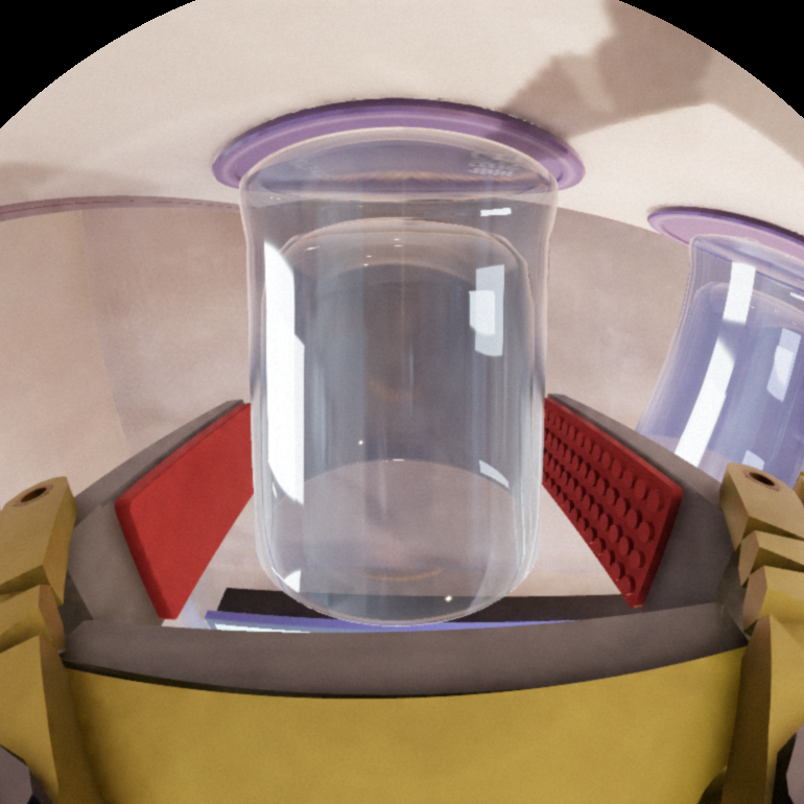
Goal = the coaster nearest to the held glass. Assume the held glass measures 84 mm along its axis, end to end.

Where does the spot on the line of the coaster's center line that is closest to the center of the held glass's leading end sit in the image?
(398, 191)
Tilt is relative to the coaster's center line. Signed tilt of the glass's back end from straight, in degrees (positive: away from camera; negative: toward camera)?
-4°
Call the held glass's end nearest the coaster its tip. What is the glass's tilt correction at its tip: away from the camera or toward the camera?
The tip needs 4° toward the camera.
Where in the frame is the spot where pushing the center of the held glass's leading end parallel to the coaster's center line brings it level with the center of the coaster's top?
(399, 145)
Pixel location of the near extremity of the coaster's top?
(399, 105)
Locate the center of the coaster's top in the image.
(398, 165)
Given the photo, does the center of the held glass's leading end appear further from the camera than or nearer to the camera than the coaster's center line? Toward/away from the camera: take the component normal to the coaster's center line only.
nearer
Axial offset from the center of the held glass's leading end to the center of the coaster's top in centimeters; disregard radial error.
0.74 cm
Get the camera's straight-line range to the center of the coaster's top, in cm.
11.3 cm
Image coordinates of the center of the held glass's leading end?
(399, 176)
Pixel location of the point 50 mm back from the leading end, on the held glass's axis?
(397, 395)
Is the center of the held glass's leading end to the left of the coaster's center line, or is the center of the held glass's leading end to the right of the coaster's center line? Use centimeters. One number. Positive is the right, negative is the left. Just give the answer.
0.02
